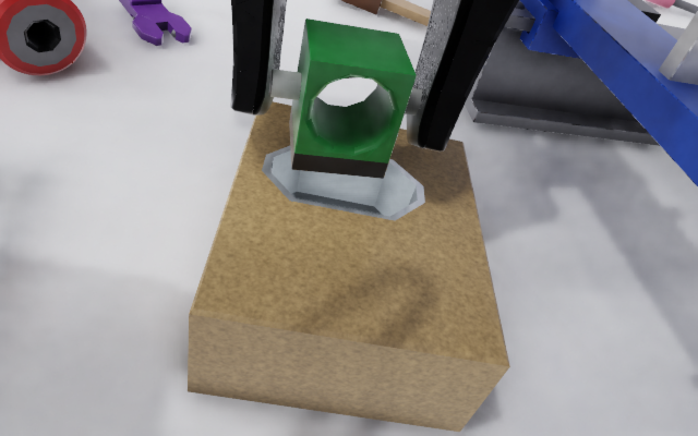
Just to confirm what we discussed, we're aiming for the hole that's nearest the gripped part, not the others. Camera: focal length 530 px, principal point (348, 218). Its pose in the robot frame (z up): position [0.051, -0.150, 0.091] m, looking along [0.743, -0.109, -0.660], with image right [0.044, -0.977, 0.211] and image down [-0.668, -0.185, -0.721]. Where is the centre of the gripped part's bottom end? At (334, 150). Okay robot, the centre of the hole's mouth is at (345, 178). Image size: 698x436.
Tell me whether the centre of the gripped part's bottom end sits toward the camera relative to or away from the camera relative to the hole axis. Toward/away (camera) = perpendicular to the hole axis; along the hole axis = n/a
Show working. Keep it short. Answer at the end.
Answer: Bottom at (334, 150), hole at (345, 178)
Gap along the axis ≈ 6.2 mm
Pushed straight in, it lands at (329, 169)
Its miss has a component of 4.7 px away from the camera
Scale that way ≈ 2.39 px/mm
Offset = 4.7 / 2.39 = 2.0 mm
Final answer: Away
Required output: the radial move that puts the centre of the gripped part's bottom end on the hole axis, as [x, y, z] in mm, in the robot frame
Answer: [-2.3, -4.1, 0.0]
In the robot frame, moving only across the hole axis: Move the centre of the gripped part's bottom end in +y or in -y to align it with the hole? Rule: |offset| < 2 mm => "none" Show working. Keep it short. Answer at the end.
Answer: Move right ≈ 4.3 mm, along [-0.09, -1.00, 0.00]
Move away from the camera ≈ -2.0 mm, along [1.00, -0.09, 0.00]
y: 4.3 × -1.0 + -2.0 × -0.09 = -4.1 mm
Final answer: -y
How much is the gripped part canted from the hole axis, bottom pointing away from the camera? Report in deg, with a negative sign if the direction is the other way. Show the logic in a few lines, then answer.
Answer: Bottom at (334, 150)
20 mm back along its center line: (351, 76)
If it were straight, that would be at (352, 77)
The difference has a component of 0.4 px away from the camera
At about 2.11 px/mm, that's 0.4 / 2.11 = 0.2 mm
Its top leans asin(0.2 / 20) = 1° that way, so its bottom points toward the camera
Final answer: -1
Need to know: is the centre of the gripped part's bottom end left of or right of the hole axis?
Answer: Left
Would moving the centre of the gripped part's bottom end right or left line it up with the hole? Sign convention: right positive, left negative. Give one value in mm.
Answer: 4.3
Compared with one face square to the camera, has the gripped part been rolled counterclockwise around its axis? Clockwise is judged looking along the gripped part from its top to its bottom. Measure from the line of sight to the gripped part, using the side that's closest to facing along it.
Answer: Yes
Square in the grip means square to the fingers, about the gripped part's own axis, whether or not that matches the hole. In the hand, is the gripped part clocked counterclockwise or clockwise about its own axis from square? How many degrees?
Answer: Counterclockwise, 9°
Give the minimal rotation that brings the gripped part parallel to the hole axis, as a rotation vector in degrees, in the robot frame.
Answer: [0, -1, 0]
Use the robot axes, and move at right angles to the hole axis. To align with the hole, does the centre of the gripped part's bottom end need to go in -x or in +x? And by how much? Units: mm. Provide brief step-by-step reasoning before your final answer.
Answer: Move right ≈ 4.3 mm, along [-0.09, -1.00, 0.00]
Move away from the camera ≈ -2.0 mm, along [1.00, -0.09, 0.00]
x: 4.3 × -0.09 + -2.0 × 1.0 = -2.4 mm
Final answer: -x, 2.4 mm
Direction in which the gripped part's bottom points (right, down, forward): [-0.21, 0.73, 0.65]
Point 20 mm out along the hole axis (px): (363, 110)
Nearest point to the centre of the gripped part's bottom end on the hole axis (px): (350, 158)
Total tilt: 1°
